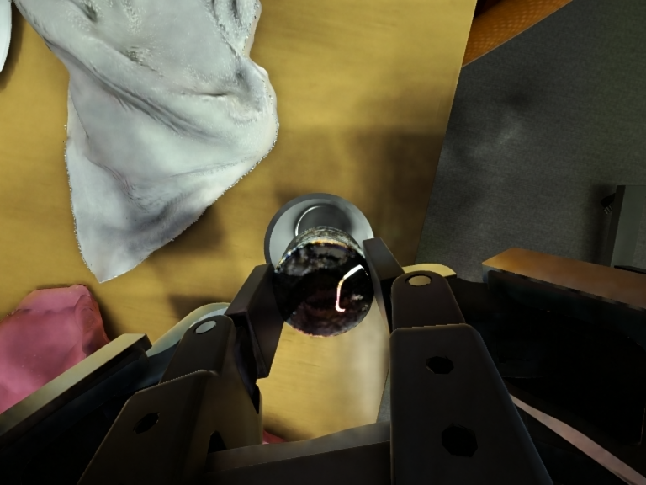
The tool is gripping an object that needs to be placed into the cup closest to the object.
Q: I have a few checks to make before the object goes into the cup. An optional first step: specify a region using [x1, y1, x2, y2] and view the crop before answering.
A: [220, 190, 400, 370]
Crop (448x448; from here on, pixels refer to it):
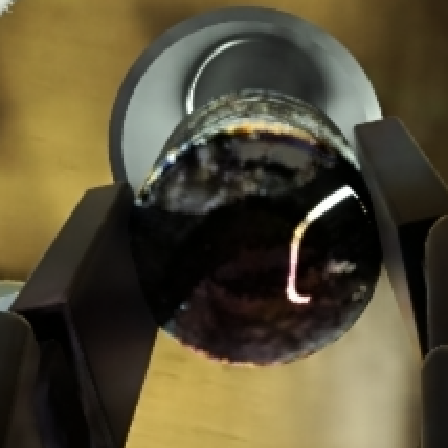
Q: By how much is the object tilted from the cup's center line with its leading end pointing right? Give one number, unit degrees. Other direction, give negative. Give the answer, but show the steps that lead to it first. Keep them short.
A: Leading end at x=256, y=188
30 mm back along its center line: x=256, y=258
If it were straight, that would be at x=254, y=236
The difference has a component of 2.7 px right
At about 7.02 px/mm, that's 2.7 / 7.02 = 0.4 mm
Its tail end leans asin(0.4 / 30) = 1° that way, so its leading end points left
Final answer: -1
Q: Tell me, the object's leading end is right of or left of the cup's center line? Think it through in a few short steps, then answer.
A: Leading end at x=256, y=188, cup at x=245, y=146
Gap along the axis ≈ 16.9 mm
Pushed straight in, it lands at x=258, y=169
Its miss has a component of 12.0 px right
Scale that way ≈ 4.77 px/mm
Offset = 12.0 / 4.77 = 2.5 mm
Final answer: Right
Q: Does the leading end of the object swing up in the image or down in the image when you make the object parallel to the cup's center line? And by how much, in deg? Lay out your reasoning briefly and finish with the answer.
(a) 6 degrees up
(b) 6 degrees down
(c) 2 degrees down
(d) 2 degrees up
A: Leading end at x=256, y=188
30 mm back along its center line: x=256, y=258
If it were straight, that would be at x=254, y=236
The difference has a component of 21.7 px down in the image
At about 6.8 px/mm, that's 21.7 / 6.8 = 3.2 mm
Its tail end leans asin(3.2 / 30) = 6° that way, so its leading end points up in the image
Final answer: b
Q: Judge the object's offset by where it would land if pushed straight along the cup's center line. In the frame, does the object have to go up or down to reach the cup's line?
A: It has to go up in the frame.
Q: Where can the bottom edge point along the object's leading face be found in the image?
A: x=256, y=281
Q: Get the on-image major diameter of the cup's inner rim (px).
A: 247 px
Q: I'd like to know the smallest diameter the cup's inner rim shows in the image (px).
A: 241 px
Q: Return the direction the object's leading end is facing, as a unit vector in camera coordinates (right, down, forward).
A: [0.00, -0.25, 0.97]
